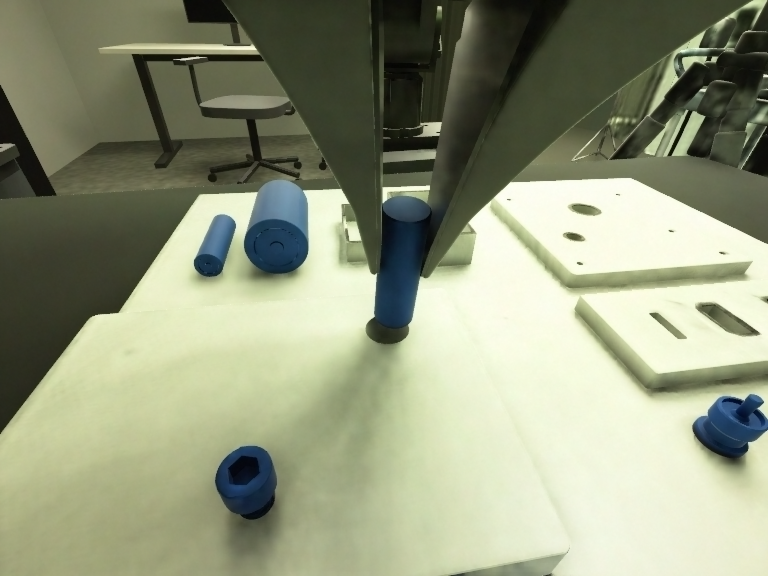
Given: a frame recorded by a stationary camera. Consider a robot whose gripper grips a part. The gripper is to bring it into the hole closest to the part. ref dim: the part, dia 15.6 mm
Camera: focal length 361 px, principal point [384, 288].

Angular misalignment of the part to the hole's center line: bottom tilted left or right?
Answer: left

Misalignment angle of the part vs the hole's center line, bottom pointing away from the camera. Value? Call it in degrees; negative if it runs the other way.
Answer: +8.5

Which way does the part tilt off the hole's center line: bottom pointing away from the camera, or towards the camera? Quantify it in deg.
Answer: away, 8.5°

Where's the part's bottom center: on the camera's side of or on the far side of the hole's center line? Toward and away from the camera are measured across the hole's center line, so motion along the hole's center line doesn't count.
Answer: far side

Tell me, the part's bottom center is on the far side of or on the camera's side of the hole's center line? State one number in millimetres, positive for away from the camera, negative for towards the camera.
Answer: +4.0

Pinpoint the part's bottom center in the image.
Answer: [393, 314]

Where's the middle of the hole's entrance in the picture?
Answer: [387, 328]

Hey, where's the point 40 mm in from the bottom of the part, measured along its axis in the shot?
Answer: [403, 232]

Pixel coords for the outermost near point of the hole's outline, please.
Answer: [386, 344]

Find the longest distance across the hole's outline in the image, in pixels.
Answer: 43 px

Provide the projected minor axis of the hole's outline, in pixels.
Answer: 29 px

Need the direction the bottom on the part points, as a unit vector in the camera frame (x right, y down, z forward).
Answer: [-0.06, 0.71, 0.70]

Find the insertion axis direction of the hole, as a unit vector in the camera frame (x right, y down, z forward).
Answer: [-0.02, 0.81, 0.59]

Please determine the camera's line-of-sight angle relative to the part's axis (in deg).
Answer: 41.7°

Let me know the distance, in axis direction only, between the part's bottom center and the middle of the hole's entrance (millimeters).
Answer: 4.2 mm

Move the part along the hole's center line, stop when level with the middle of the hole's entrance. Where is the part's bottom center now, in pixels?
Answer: [393, 322]
